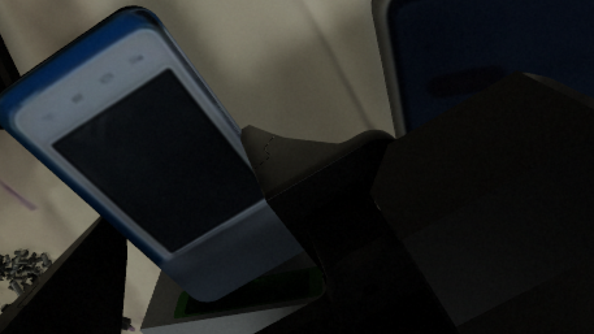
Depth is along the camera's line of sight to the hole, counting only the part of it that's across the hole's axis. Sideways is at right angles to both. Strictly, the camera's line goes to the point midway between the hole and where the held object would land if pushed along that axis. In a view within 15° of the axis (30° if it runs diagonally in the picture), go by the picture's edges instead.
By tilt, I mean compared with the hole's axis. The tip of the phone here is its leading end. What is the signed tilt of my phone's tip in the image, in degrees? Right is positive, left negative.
5°
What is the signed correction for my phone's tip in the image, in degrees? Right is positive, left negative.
-5°
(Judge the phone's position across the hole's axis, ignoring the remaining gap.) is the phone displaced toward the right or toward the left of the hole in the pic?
toward the right
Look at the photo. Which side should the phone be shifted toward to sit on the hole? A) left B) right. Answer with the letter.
A
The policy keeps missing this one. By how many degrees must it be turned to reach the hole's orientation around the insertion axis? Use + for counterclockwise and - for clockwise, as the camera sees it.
-18°
